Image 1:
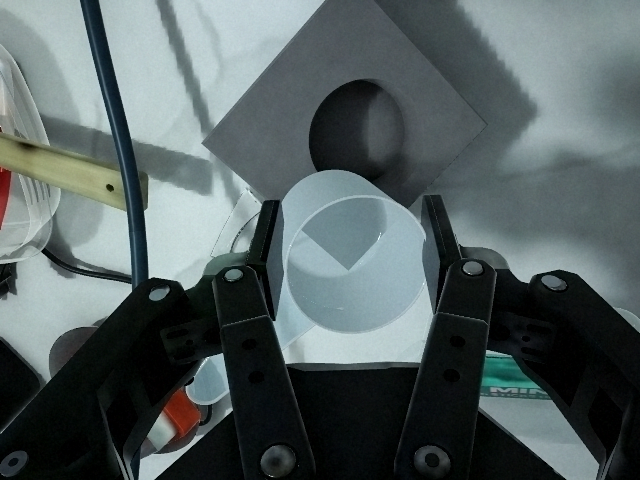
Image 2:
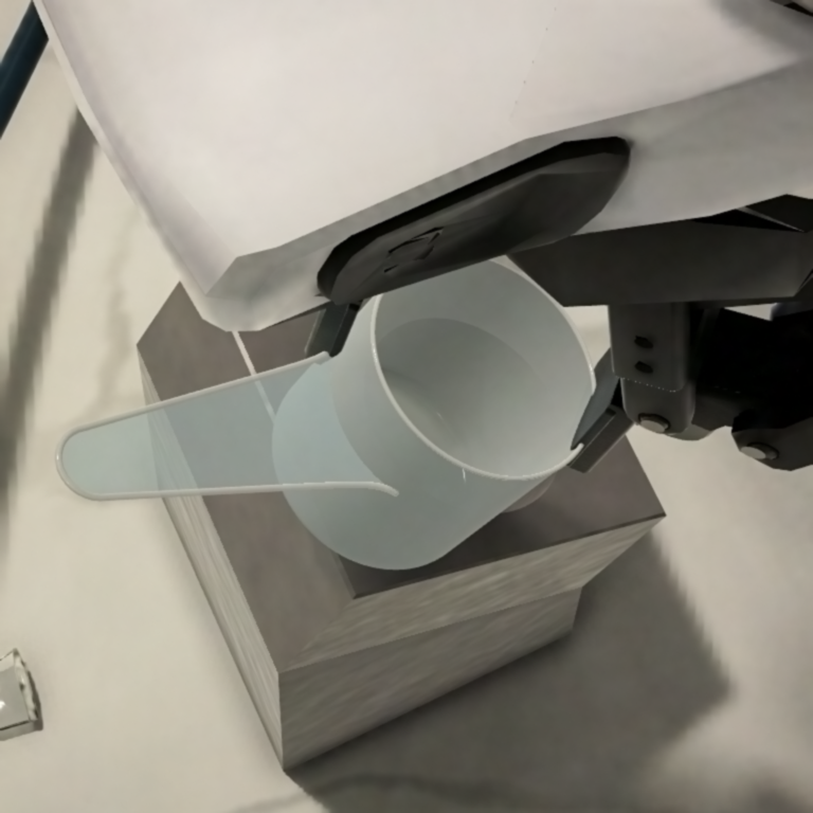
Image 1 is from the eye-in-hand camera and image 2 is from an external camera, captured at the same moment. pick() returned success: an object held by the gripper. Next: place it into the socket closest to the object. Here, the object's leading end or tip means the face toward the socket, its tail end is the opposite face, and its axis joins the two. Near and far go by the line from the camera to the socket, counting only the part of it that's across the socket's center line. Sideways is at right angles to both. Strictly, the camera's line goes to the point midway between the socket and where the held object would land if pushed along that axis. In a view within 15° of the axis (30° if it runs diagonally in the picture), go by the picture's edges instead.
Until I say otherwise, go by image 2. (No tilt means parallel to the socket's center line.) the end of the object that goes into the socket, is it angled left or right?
left
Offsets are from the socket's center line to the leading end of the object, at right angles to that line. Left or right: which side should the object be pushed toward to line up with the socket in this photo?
right
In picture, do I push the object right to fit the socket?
Yes
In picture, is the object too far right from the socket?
No
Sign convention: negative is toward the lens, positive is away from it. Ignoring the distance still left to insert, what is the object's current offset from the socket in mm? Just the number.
-35.3
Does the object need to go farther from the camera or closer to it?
Farther from the camera, by 35.3 mm.
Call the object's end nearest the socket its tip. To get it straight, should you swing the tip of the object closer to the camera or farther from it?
closer
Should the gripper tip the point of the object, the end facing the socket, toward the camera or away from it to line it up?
Toward the camera
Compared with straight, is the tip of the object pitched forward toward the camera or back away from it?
The tip is pitched back away from the camera.
